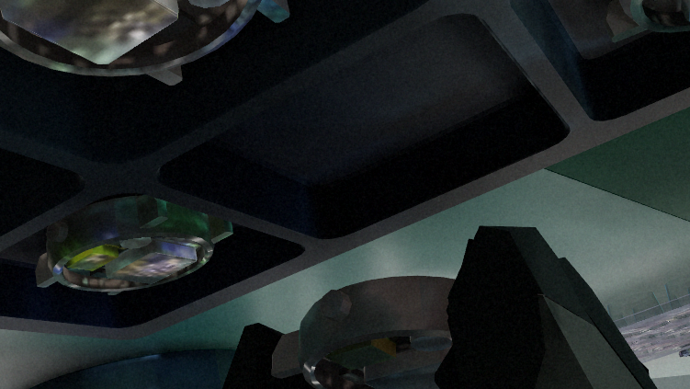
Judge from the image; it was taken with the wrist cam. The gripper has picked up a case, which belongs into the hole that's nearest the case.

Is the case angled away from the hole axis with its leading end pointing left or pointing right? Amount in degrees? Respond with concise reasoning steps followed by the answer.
Leading end at (407, 318)
10 mm back along its center line: (410, 374)
If it were straight, that would be at (422, 375)
The difference has a component of 11.8 px left
At about 5.99 px/mm, that's 11.8 / 5.99 = 2.0 mm
Its tail end leans asin(2.0 / 10) = 12° that way, so its leading end points right
Final answer: 12 degrees right
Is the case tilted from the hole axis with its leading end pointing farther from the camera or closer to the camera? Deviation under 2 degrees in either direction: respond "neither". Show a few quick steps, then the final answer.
If it were straight, the case would be seen about 78° from end-on
It's seen about 66° from end-on
Its tail end leans 78 - 66 = 12° closer to the camera, so its leading end points farther from the camera
Final answer: farther
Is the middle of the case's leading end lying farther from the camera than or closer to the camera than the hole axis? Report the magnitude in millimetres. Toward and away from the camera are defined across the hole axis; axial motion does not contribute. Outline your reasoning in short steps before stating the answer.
Leading end at (407, 318), hole at (380, 154)
Gap along the axis ≈ 32.2 mm
Pushed straight in, it lands at (362, 155)
Its miss has a component of 3.5 px closer to the camera
Scale that way ≈ 2.21 px/mm
Offset = 3.5 / 2.21 = 1.6 mm
Final answer: 1.6 mm closer
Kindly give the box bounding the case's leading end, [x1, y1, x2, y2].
[303, 270, 512, 357]
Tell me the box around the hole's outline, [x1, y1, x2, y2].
[142, 3, 574, 241]
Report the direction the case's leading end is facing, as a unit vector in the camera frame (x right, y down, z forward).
[-0.01, -0.84, 0.55]
